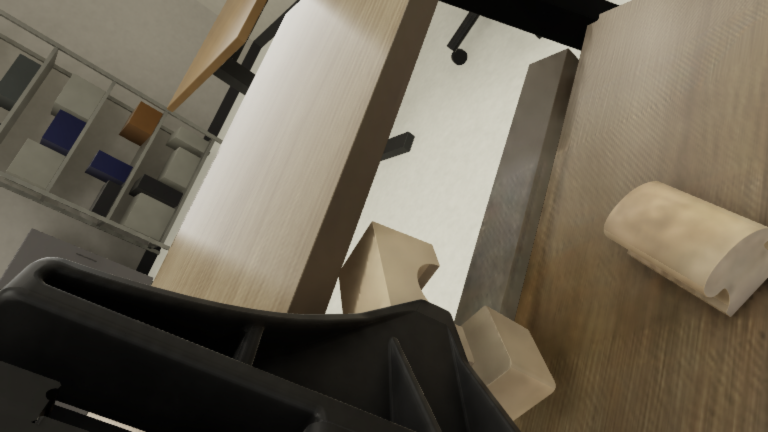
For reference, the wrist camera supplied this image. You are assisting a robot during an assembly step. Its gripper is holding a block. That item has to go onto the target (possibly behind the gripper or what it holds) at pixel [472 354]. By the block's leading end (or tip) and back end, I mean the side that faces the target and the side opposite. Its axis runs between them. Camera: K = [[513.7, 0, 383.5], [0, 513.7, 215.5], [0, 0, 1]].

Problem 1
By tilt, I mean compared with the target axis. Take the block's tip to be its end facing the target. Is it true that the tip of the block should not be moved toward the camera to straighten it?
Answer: Yes
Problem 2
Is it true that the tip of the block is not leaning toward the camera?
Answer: No
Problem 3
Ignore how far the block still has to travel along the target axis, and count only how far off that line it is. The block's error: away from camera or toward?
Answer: Away from the camera.
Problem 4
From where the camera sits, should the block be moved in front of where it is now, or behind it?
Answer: in front
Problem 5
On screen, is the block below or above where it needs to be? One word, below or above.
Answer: above
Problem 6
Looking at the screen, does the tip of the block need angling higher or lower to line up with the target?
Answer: Lower
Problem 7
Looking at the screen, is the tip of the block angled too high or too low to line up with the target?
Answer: Too high
